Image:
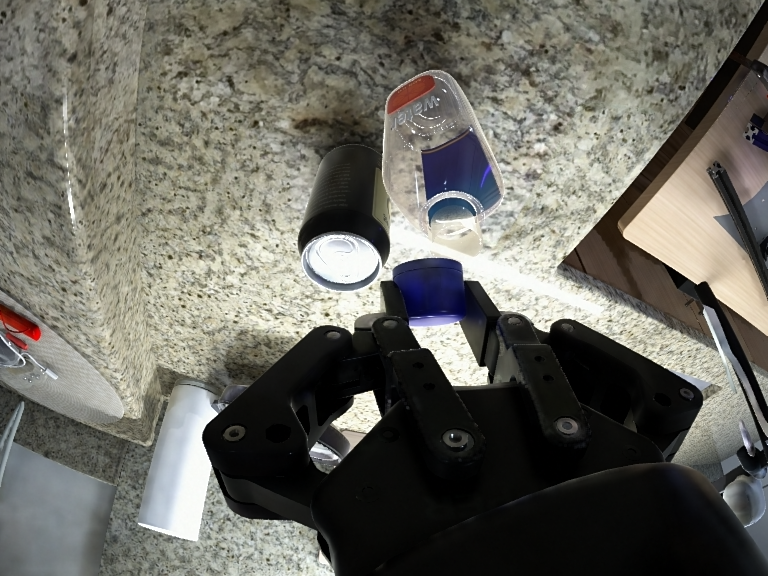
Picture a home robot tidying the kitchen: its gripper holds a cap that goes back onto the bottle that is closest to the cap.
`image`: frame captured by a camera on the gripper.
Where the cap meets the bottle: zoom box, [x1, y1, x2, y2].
[320, 160, 500, 340]
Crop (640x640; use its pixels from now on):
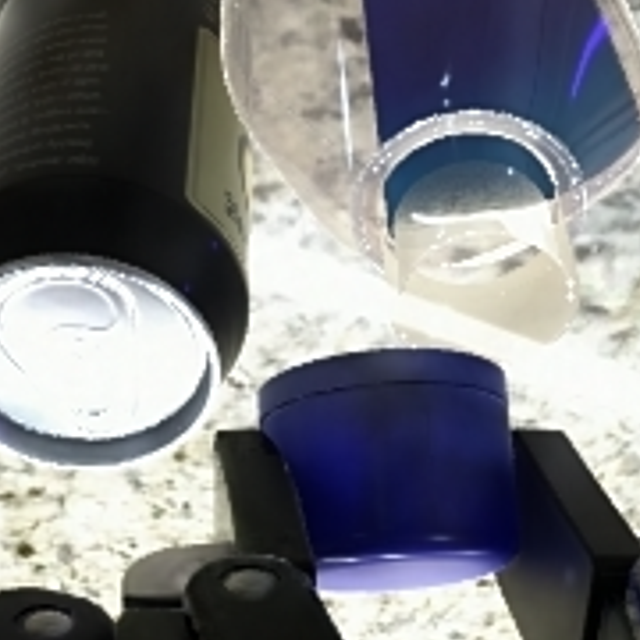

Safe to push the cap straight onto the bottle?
Not yet. Tilt the cap's tail end 29 degrees to the near side, pivoting on its leading end. Shift the cap 14.2 mm right. Then push it straight on.
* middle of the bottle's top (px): (484, 301)
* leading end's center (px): (381, 386)
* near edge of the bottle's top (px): (477, 224)
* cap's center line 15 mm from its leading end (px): (391, 507)
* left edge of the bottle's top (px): (387, 313)
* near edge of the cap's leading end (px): (369, 348)
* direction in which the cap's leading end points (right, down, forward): [-0.05, -0.97, 0.25]
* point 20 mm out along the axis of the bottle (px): (503, 412)
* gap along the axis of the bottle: 13.6 mm
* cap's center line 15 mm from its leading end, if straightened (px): (388, 478)
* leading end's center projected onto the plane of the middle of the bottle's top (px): (375, 313)
